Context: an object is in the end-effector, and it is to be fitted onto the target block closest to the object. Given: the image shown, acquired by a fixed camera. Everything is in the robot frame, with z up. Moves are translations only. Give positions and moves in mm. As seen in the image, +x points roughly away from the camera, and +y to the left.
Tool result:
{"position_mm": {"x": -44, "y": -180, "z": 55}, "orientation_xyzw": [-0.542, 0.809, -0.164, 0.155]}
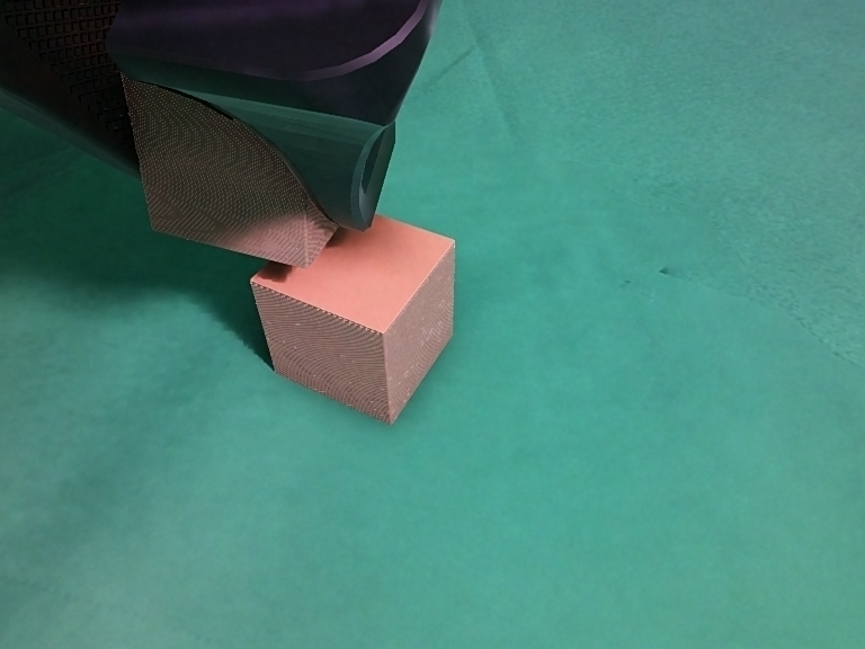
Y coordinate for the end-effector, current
-180 mm
